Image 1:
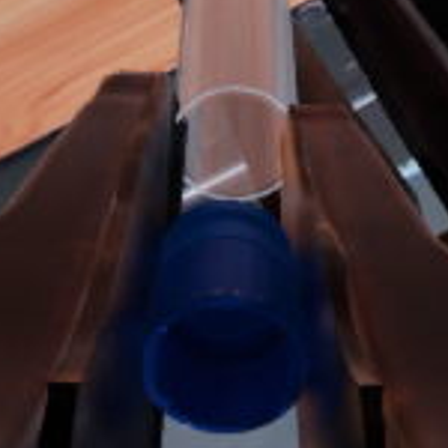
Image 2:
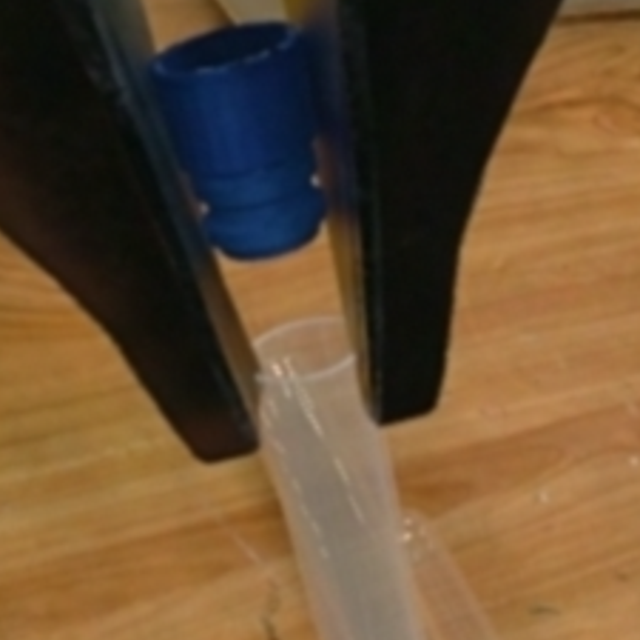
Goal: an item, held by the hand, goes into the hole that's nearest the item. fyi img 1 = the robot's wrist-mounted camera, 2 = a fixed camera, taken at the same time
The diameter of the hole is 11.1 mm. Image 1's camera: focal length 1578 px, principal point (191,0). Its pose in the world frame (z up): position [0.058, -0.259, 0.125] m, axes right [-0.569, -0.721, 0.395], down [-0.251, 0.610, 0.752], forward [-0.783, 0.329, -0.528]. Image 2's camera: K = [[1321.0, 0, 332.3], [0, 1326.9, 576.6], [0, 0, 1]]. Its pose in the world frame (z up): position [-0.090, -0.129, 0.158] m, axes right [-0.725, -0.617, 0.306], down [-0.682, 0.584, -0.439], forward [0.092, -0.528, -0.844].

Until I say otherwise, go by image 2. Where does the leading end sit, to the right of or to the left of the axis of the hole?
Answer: Left

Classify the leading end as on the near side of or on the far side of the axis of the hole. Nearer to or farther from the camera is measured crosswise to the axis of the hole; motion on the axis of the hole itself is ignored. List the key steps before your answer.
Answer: Image 2: leading end at (270,238), hole at (303,348)
Image 1: leading end at (226,245), hole at (234,145)
Let g be the gap along the axis, d the offset away from image 2's camera, and s the offset to the right in image 2
s ≈ -0.6 mm
In image 2 it looks 10.0 mm out along the axis: 0.9 g + 0.44 d = 10.0
In image 1 it looks 8.5 mm out along the axis: 0.5 g - 0.87 d = 8.5
Solving: g = 12.4 mm, d = -2.6 mm
Final answer: Near side

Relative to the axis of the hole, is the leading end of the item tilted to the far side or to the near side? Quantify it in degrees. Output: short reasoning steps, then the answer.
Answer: If it were straight, the item would be seen about 68° from end-on
It's seen about 69° from end-on
Its tail end leans 69 - 68 = 1° to the far side, so its leading end points to the near side
Final answer: 1° to the near side

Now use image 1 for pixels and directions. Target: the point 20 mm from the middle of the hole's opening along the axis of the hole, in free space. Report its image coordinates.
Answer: (233,269)

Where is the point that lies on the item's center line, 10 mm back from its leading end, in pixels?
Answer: (225,314)

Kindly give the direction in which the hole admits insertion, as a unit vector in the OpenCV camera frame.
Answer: [0.03, -0.42, 0.91]

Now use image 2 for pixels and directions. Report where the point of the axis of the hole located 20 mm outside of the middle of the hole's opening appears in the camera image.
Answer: (255,144)

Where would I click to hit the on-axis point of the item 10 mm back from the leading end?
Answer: (243,127)

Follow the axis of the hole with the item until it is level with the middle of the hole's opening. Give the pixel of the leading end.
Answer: (300,362)

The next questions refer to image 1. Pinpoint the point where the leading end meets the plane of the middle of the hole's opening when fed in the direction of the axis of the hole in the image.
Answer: (228,170)

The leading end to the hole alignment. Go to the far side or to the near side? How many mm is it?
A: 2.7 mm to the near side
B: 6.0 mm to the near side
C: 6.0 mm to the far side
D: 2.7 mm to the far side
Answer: A
